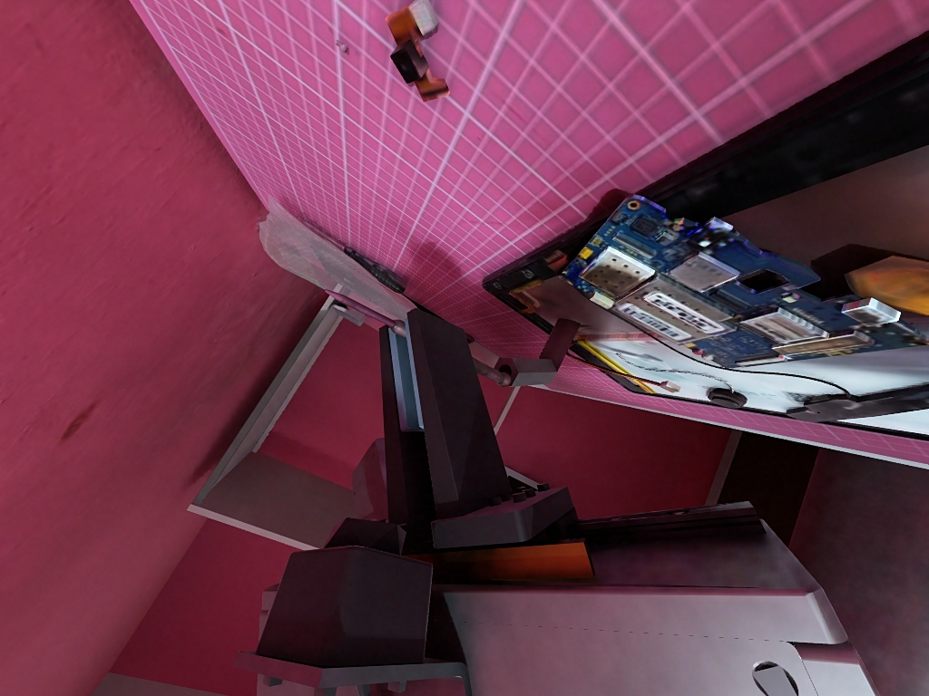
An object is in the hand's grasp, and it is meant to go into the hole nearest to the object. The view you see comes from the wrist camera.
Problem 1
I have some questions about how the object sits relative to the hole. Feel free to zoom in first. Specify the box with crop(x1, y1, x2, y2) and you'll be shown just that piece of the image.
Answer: crop(470, 330, 570, 430)
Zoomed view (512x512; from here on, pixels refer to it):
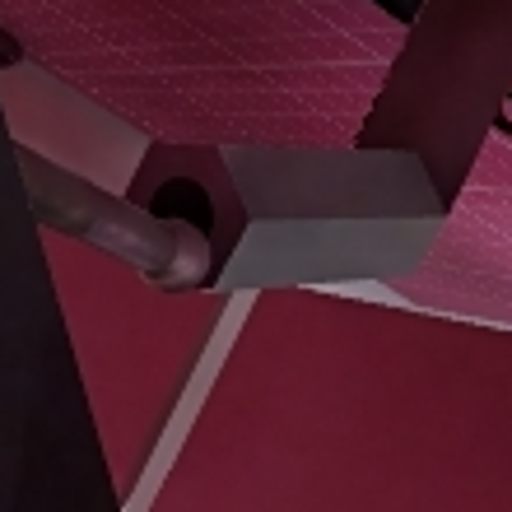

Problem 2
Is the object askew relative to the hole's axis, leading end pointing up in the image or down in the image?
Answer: Down

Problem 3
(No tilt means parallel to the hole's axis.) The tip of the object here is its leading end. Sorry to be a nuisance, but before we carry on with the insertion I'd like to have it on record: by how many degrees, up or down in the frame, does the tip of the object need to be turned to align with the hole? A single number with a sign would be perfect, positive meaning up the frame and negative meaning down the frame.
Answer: +15°

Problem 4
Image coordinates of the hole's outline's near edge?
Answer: (213, 214)

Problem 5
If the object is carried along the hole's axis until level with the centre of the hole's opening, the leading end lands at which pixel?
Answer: (196, 259)

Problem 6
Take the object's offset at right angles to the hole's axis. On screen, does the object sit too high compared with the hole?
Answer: No

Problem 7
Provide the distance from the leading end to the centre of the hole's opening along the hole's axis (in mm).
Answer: 3 mm

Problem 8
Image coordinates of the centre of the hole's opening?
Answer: (180, 215)

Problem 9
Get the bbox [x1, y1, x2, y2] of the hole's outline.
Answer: [149, 176, 213, 255]

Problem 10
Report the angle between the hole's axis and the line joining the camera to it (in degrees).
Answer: 36 deg

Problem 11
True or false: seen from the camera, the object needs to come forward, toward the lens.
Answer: False

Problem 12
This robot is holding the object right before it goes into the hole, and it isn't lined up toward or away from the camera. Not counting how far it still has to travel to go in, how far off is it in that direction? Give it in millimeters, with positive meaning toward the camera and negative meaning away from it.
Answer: +2 mm

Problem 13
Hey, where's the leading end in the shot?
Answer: (181, 260)

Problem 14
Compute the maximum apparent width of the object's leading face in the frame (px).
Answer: 71 px

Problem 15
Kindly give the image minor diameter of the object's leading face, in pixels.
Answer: 61 px

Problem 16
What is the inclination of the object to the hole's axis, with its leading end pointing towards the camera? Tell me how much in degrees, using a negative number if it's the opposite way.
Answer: -8

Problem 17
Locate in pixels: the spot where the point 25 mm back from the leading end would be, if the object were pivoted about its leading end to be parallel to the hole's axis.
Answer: (28, 268)

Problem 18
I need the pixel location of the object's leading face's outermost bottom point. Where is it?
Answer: (178, 295)

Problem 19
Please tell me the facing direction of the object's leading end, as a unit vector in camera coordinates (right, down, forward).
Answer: [0.57, 0.31, 0.76]

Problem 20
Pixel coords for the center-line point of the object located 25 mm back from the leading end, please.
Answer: (58, 198)
